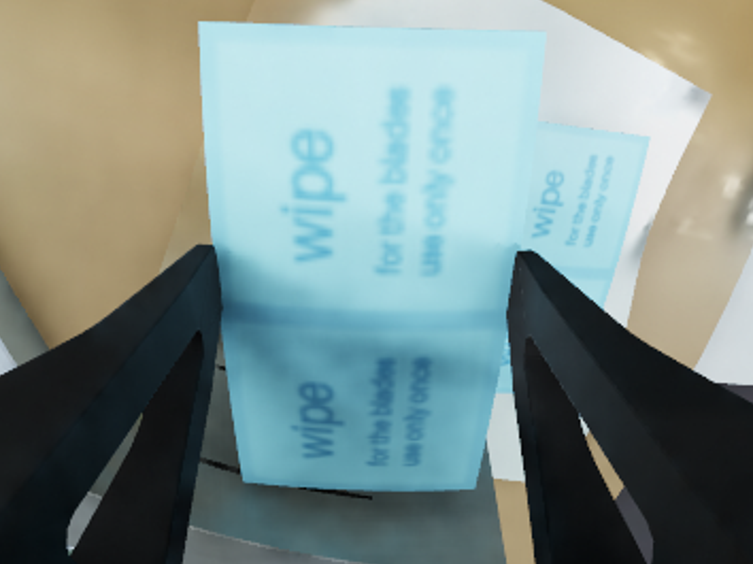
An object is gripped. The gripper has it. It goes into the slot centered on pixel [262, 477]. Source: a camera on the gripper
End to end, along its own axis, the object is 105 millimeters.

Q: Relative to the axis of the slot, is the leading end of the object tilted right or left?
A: Right
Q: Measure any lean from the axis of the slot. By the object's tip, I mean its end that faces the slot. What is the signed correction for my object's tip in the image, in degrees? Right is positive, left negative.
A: -15°
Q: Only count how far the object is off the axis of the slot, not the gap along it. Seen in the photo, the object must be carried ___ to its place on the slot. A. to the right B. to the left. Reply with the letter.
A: B
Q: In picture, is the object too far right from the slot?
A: Yes
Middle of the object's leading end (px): [358, 489]
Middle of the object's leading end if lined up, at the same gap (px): [268, 460]
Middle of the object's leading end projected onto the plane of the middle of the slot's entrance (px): [349, 505]
